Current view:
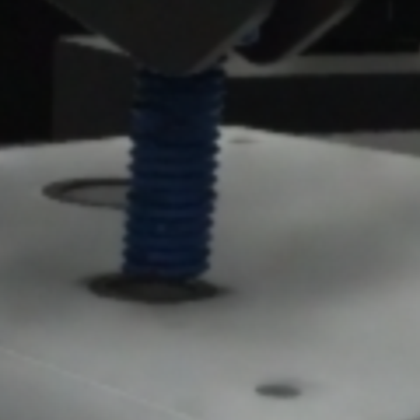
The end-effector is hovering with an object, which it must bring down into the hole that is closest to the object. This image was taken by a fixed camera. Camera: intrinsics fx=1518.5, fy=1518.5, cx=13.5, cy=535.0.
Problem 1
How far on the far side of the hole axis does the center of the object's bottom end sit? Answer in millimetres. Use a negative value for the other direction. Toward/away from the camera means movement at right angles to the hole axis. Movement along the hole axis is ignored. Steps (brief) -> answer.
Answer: Bottom at (164, 270), hole at (151, 287)
Gap along the axis ≈ 2.5 mm
Pushed straight in, it lands at (163, 297)
Its miss has a component of 10.5 px toward the camera
Scale that way ≈ 2.57 px/mm
Offset = 10.5 / 2.57 = 4.1 mm
So: -4.1

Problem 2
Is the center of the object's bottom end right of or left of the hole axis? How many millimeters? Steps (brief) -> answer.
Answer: Bottom at (164, 270), hole at (151, 287)
Gap along the axis ≈ 2.5 mm
Pushed straight in, it lands at (163, 297)
Its miss has a component of 12.2 px right
Scale that way ≈ 10.83 px/mm
Offset = 12.2 / 10.83 = 1.1 mm
So: Right, 1.1 mm
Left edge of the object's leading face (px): (119, 267)
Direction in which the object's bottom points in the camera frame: [-0.04, 0.92, 0.38]
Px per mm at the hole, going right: 10.7
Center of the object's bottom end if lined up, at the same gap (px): (153, 260)
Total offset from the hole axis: 4.2 mm
